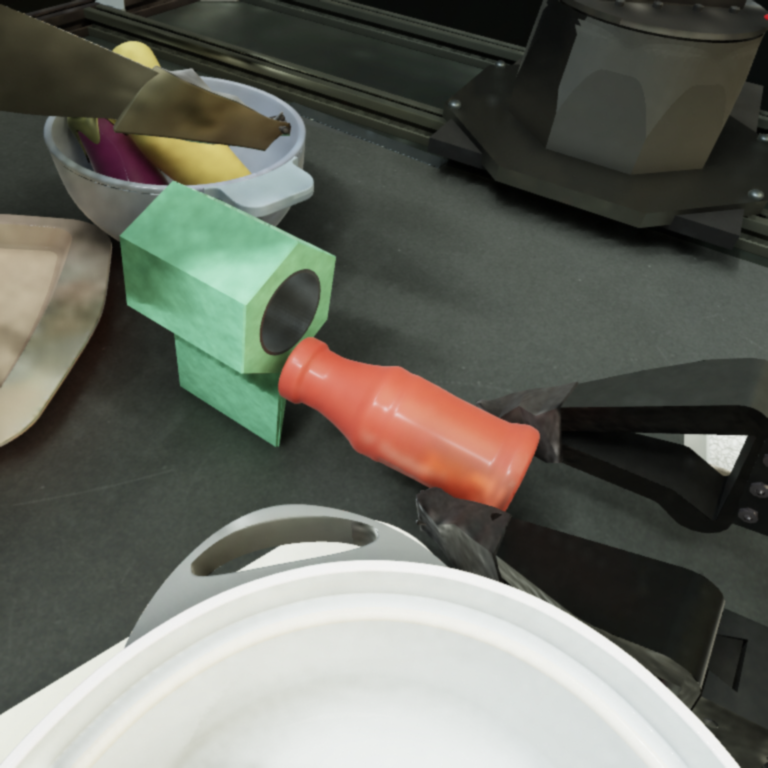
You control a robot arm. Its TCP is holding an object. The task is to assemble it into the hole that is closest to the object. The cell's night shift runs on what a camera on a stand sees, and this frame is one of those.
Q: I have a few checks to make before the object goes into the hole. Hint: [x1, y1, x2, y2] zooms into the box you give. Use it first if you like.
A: [120, 210, 560, 650]
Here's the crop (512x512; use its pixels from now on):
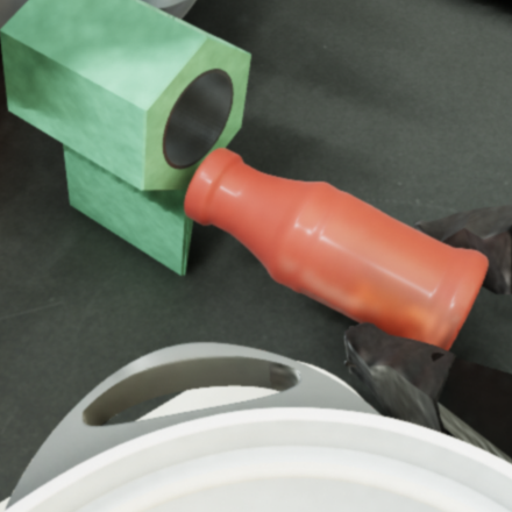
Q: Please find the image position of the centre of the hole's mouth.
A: (199, 120)
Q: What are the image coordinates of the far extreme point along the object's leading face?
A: (214, 186)
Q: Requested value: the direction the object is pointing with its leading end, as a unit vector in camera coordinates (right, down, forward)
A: [-0.88, -0.45, 0.19]
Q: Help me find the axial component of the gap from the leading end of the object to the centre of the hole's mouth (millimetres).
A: 9
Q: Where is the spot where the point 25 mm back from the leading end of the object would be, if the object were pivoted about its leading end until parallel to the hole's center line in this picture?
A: (279, 224)
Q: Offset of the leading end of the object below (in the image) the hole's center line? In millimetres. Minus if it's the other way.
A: 14
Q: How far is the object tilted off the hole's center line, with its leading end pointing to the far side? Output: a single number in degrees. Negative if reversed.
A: -8
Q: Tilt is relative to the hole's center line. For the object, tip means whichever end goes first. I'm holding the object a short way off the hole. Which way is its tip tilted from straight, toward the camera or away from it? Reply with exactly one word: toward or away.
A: toward
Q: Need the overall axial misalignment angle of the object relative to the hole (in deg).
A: 8
